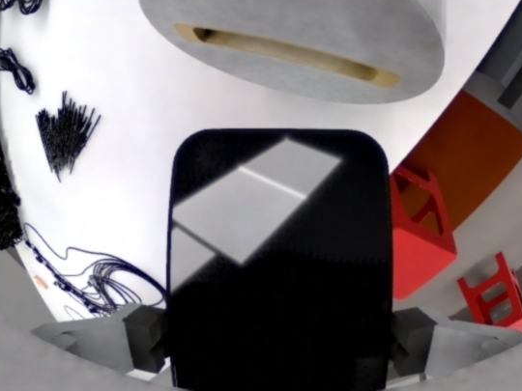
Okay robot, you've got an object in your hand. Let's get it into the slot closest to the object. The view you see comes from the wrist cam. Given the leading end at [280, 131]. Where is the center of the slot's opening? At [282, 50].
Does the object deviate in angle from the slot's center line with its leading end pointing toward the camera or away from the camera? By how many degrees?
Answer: Away, 16 degrees
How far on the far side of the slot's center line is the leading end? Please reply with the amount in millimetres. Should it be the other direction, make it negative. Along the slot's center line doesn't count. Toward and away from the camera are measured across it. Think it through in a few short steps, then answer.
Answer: Leading end at [280, 131], slot at [282, 50]
Gap along the axis ≈ 31.8 mm
Pushed straight in, it lands at [304, 48]
Its miss has a component of 7.8 px toward the camera
Scale that way ≈ 1.09 px/mm
Offset = 7.8 / 1.09 = 7.2 mm
Answer: -7.2
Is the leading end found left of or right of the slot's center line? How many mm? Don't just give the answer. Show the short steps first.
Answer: Leading end at [280, 131], slot at [282, 50]
Gap along the axis ≈ 31.8 mm
Pushed straight in, it lands at [304, 48]
Its miss has a component of 20.0 px right
Scale that way ≈ 2.66 px/mm
Offset = 20.0 / 2.66 = 7.5 mm
Answer: Right, 7.5 mm
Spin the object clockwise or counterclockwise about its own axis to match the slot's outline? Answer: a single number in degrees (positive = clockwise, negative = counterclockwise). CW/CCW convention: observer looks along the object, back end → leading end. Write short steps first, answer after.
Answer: Across its leading end, its midline runs from [198, 131] to [363, 132]
Matched to the slot, that would run from [198, 131] to [363, 132]
So it's rolled about 0°
Answer: 0
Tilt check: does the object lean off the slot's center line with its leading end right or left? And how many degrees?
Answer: Left, 13 degrees
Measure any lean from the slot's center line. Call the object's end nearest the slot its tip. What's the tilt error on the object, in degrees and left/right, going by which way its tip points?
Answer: 13° left
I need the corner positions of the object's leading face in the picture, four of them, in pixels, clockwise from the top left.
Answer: [194, 126], [367, 127], [359, 137], [202, 136]
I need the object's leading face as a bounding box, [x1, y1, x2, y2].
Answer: [194, 126, 367, 137]
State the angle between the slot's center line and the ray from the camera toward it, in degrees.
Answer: 66 degrees
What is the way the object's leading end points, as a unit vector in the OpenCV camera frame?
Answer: [0.01, -0.96, 0.28]
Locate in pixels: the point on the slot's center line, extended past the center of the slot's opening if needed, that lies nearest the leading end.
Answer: [259, 128]
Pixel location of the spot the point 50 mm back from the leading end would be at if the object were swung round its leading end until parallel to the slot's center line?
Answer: [243, 268]
